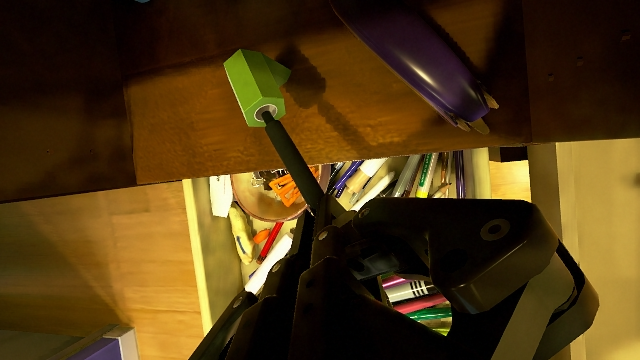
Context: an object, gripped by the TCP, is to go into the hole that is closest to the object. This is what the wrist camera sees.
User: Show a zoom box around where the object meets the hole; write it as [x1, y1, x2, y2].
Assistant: [220, 70, 320, 170]
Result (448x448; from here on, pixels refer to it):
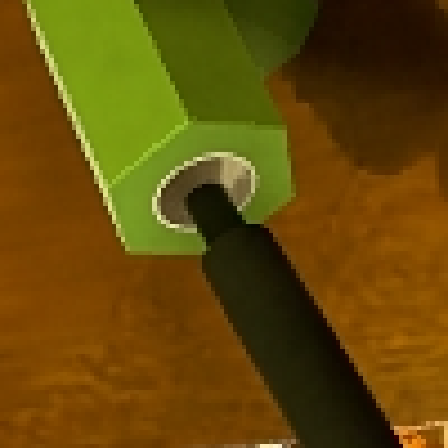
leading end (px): (204, 197)
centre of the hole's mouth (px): (205, 193)
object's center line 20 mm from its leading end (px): (270, 308)
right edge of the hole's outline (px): (251, 173)
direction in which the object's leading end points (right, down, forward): [-0.48, -0.78, 0.39]
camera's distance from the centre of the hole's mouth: 19.6 cm
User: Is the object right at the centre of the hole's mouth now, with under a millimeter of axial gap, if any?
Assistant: yes
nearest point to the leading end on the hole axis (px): (207, 196)
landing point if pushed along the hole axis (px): (203, 194)
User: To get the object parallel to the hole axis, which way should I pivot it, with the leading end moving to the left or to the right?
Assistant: right
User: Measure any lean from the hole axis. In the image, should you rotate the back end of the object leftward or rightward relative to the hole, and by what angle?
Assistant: Leftward, 5°
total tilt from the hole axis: 5 deg
